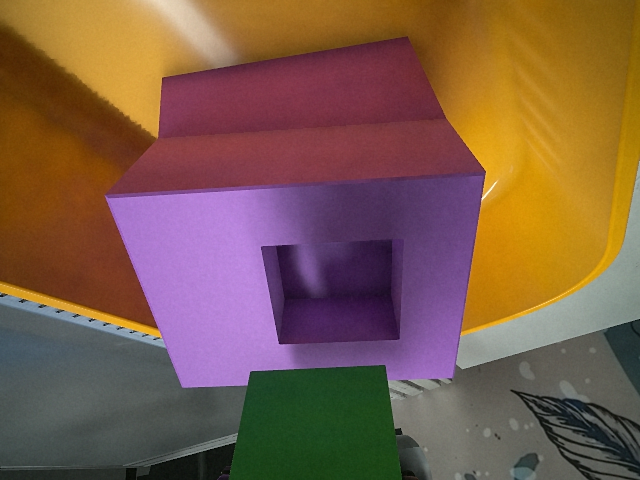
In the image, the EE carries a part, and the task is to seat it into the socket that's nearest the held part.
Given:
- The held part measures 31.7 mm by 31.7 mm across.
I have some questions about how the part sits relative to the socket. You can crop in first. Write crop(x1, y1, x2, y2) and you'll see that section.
crop(140, 100, 520, 480)
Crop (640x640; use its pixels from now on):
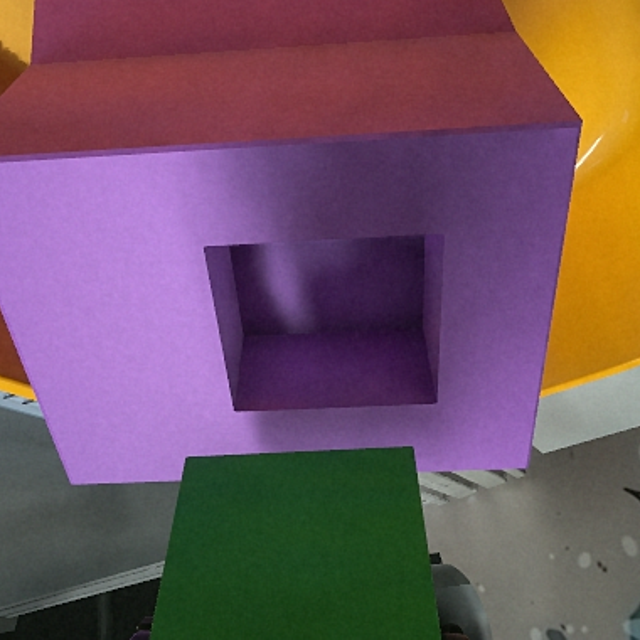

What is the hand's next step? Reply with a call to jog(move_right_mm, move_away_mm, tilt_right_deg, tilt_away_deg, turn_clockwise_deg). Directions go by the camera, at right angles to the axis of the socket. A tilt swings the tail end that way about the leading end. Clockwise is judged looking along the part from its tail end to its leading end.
jog(3.3, -21.8, 0, 1, 1)

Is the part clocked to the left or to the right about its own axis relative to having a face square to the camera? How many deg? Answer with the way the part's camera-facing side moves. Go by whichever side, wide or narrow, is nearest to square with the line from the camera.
left, 5.5 deg
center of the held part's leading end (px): (308, 522)
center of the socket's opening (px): (329, 331)
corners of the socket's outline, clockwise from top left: (203, 246), (444, 233), (437, 403), (233, 412)
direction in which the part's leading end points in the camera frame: [0.02, -0.54, 0.84]
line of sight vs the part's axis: 54.5 deg

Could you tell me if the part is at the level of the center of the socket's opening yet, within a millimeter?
no
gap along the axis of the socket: 18.2 mm
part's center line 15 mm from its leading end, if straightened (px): (307, 624)
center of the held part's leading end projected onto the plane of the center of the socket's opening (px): (309, 427)
